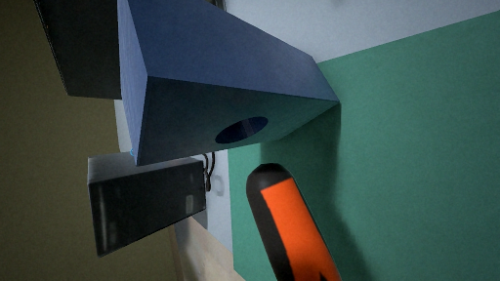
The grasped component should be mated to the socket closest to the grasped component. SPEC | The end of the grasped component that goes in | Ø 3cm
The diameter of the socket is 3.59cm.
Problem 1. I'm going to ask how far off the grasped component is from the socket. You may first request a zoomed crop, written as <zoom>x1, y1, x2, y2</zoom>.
<zoom>70, 11, 340, 281</zoom>
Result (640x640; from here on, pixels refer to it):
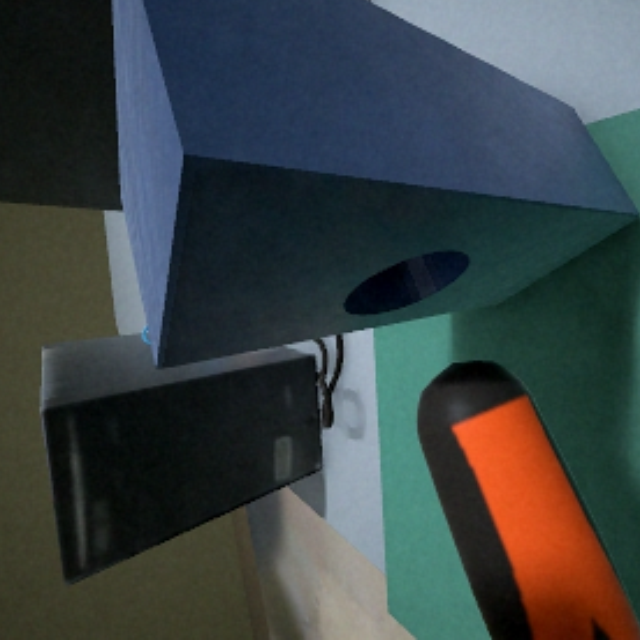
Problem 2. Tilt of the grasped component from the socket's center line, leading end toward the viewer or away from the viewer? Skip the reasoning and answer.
away
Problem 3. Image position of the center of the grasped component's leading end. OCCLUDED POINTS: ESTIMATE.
[452, 363]
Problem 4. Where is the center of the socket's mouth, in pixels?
[408, 286]
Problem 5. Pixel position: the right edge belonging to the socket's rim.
[469, 261]
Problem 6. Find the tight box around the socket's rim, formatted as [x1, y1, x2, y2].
[343, 250, 469, 315]
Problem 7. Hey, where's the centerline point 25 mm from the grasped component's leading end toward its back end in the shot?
[493, 461]
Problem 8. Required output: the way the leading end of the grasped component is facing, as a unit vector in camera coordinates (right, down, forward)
[-0.37, -0.88, 0.30]
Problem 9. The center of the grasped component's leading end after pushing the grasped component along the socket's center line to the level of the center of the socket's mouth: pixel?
[418, 282]
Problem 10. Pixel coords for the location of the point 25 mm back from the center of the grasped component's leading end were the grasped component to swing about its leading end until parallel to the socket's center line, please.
[493, 460]
